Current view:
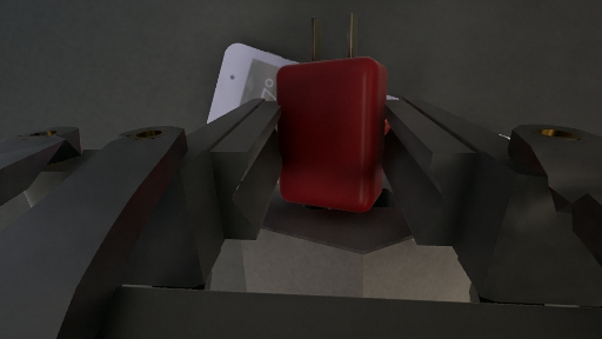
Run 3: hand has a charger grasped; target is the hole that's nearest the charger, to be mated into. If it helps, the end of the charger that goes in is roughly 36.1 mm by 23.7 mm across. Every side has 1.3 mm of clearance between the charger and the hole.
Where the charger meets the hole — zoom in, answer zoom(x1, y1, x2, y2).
zoom(210, 0, 510, 300)
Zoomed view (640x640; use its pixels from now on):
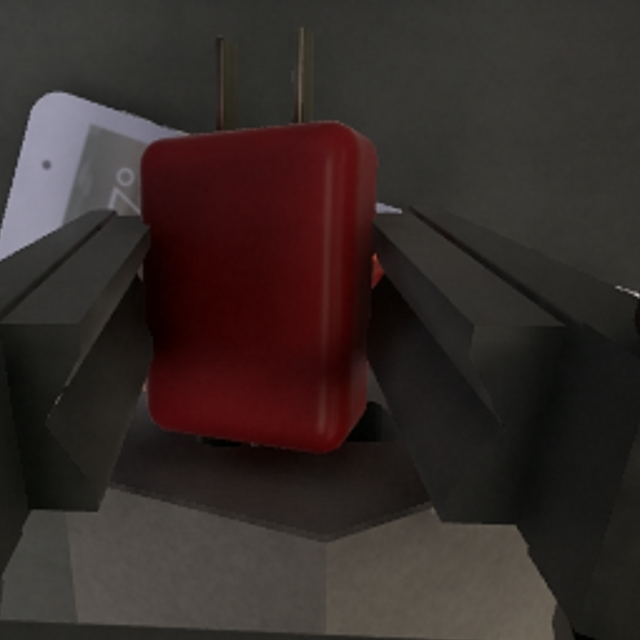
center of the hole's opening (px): [293, 420]
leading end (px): [256, 427]
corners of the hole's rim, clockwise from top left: [200, 404], [377, 398], [410, 440], [191, 446]
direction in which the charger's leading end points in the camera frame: [0.03, 0.98, 0.22]
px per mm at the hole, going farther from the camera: 1.6
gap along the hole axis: 3.5 mm
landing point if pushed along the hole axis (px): [256, 445]

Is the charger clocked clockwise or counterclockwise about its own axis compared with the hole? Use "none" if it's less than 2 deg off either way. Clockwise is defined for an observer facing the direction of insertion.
clockwise

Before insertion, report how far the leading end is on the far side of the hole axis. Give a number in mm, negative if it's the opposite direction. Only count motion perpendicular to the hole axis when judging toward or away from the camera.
-13.7

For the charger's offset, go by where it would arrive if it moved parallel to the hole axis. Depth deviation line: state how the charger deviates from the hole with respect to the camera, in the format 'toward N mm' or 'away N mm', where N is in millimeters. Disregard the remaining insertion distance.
toward 13.7 mm

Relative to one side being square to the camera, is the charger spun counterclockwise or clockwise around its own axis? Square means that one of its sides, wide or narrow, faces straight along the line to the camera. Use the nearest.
clockwise

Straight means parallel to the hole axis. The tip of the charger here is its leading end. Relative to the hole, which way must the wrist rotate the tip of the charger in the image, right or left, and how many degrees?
Right, 2 degrees
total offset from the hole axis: 15.4 mm
